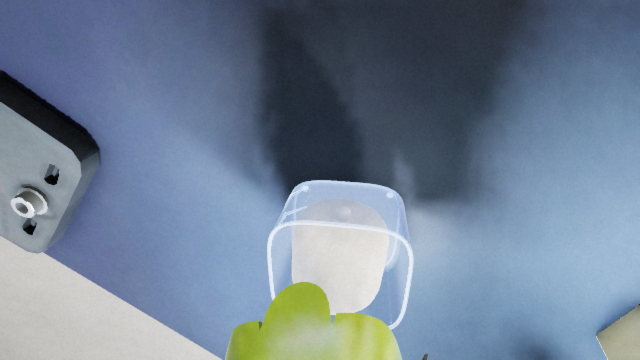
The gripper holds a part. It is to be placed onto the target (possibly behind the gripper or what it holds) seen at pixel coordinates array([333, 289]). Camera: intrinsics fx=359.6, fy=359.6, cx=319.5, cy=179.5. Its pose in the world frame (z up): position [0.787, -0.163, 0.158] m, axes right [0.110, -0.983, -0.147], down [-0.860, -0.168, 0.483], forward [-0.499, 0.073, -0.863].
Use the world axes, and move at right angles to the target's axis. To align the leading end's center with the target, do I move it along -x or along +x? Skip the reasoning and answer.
+x
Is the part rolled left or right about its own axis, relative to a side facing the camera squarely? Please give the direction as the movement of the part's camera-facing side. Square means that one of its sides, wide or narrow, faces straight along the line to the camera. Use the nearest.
Left
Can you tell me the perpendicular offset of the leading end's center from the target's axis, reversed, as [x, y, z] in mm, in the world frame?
[2.4, -0.5, 0.0]
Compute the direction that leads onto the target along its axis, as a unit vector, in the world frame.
[0.00, 0.00, -1.00]
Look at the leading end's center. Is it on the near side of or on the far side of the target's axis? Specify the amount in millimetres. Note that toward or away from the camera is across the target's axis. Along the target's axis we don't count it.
2.4 mm to the far side
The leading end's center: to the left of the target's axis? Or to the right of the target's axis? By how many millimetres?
0.5 mm left
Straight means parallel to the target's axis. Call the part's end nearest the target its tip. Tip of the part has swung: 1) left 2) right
1
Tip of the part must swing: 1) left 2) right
2
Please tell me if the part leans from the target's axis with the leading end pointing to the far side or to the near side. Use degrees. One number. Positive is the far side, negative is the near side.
-8
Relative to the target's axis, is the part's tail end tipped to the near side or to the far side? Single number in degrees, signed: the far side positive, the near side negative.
+8
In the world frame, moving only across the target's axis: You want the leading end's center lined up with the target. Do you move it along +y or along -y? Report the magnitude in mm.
0.5 mm -y
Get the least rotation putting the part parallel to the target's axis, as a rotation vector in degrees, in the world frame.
[-5, 8, 0]
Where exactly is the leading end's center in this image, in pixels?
(325, 330)
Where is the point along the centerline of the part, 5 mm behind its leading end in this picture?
(324, 346)
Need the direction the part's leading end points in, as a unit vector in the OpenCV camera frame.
[0.08, -0.61, 0.79]
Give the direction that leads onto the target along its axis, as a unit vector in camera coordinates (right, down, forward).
[0.15, -0.48, 0.86]
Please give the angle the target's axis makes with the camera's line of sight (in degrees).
46
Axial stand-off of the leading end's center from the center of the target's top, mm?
13.6 mm
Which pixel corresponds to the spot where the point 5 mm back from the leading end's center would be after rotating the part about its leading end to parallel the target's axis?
(322, 345)
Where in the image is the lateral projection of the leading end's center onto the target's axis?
(327, 324)
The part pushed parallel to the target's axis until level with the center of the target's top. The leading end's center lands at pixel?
(330, 294)
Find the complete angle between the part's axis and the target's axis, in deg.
9
